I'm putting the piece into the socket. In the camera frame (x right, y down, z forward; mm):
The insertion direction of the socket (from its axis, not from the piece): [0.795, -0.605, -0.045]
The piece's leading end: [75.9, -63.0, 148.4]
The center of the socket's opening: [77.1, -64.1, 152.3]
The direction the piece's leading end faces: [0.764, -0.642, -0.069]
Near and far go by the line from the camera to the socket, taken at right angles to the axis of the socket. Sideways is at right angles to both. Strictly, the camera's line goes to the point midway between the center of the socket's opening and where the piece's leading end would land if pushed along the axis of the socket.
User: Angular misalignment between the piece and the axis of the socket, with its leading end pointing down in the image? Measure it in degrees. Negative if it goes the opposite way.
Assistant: -3

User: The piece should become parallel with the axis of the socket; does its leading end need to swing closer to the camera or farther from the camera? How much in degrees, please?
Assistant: 1° farther

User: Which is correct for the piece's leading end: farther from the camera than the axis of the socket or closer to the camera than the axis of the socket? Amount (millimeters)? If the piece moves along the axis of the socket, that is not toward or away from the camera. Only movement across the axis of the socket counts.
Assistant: 4 mm closer
